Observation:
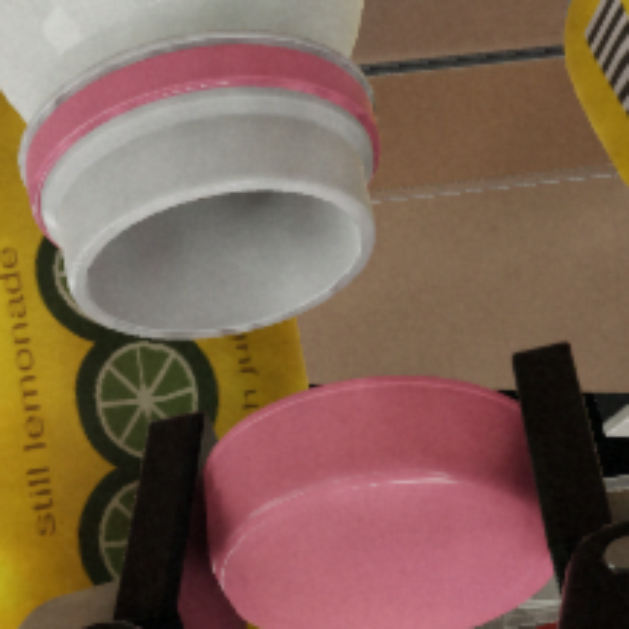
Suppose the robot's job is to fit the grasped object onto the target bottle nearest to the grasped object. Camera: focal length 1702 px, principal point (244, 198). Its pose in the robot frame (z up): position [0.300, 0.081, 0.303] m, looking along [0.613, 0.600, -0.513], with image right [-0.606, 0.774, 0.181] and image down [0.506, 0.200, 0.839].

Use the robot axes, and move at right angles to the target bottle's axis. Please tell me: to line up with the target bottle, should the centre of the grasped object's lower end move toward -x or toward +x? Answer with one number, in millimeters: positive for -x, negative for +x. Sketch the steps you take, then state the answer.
Move to the right ≈ -11.6 mm, along [-0.71, 0.71, 0.00]
Move away from the viewer ≈ -20.0 mm, along [0.71, 0.71, 0.00]
x: -11.6 × -0.71 + -20.0 × 0.71 = -6.0 mm
Answer: 6.0

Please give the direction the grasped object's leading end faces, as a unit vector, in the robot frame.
[0.05, 0.19, -0.98]

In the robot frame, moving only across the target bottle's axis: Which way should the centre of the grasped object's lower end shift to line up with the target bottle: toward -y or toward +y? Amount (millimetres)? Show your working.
Move to the right ≈ -11.6 mm, along [-0.71, 0.71, 0.00]
Move away from the viewer ≈ -20.0 mm, along [0.71, 0.71, 0.00]
y: -11.6 × 0.71 + -20.0 × 0.71 = -22.4 mm
Answer: 22.4 mm -y

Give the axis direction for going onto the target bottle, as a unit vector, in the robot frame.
[0.00, 0.00, -1.00]

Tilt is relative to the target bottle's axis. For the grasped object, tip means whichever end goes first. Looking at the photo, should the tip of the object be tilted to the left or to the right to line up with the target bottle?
To the left.

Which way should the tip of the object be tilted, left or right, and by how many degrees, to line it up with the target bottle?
Left, 6 degrees

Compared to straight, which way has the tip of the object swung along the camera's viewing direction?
Away from the camera

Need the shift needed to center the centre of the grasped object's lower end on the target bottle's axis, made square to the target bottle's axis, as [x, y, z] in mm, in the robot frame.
[-5.9, -22.4, 0.0]

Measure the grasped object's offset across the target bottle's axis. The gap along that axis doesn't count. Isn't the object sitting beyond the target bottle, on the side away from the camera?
Yes

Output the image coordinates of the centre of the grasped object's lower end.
(376, 474)

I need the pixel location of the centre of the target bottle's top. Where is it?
(225, 267)

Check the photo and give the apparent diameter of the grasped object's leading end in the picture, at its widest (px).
352

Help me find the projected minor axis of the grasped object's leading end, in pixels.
182

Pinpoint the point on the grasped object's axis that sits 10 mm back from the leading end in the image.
(386, 552)

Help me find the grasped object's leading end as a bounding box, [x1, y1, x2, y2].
[201, 374, 551, 559]

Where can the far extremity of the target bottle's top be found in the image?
(244, 334)

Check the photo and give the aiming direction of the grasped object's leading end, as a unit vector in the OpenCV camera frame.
[-0.06, -0.76, 0.65]

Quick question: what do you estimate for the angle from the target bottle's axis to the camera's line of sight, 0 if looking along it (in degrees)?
61

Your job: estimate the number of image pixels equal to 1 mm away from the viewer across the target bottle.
4.4

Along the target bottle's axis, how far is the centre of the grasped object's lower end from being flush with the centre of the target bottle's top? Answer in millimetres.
19.7 mm

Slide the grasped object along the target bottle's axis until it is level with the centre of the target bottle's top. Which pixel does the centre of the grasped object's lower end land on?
(340, 323)
